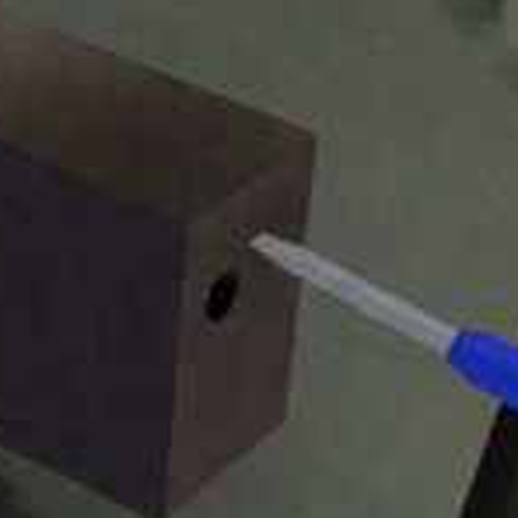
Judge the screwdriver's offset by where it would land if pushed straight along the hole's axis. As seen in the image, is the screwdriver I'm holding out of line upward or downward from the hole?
upward
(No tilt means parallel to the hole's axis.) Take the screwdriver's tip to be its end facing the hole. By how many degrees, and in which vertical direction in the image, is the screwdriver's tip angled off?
5° up
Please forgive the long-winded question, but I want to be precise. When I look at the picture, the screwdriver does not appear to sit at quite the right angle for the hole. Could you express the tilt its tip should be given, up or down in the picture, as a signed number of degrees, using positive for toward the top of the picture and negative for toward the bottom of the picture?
-5°
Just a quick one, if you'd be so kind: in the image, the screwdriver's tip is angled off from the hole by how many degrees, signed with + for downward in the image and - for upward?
-5°
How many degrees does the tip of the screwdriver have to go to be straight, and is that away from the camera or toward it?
4°, away from the camera
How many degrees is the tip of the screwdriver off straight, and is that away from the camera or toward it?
4°, toward the camera
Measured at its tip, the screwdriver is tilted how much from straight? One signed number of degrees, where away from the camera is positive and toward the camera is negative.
-4°
